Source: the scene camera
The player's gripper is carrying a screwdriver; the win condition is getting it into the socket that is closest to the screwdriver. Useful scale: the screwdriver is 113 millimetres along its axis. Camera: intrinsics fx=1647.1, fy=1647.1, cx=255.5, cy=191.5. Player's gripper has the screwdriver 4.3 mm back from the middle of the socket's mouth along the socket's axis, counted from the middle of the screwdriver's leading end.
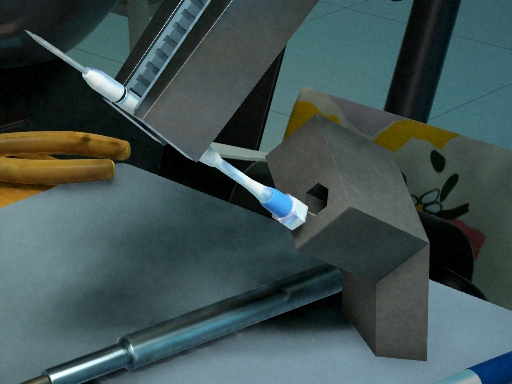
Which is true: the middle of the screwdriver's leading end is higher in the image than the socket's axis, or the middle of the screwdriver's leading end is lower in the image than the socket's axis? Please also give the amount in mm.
Lower, 6.9 mm

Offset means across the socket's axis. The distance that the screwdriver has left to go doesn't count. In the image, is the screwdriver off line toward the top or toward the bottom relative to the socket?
Toward the bottom

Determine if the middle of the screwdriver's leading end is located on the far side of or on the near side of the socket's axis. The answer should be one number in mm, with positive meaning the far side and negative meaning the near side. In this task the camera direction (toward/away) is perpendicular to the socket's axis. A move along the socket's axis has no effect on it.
+0.4

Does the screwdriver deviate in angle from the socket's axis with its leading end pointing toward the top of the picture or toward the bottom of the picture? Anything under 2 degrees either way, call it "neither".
Down

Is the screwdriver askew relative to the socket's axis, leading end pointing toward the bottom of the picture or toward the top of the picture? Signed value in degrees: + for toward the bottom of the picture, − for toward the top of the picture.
+7.5

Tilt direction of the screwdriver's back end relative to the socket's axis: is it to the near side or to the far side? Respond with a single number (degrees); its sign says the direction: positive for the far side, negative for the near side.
-0.4

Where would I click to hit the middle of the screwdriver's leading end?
(295, 215)

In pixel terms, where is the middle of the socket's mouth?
(316, 199)

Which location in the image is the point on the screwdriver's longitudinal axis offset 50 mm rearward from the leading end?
(187, 141)

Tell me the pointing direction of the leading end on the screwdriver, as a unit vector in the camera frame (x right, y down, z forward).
[0.61, 0.42, 0.67]

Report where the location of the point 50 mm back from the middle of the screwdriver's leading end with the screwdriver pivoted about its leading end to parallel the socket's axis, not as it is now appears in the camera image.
(175, 162)

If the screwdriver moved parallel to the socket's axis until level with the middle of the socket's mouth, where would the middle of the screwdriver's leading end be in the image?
(305, 220)
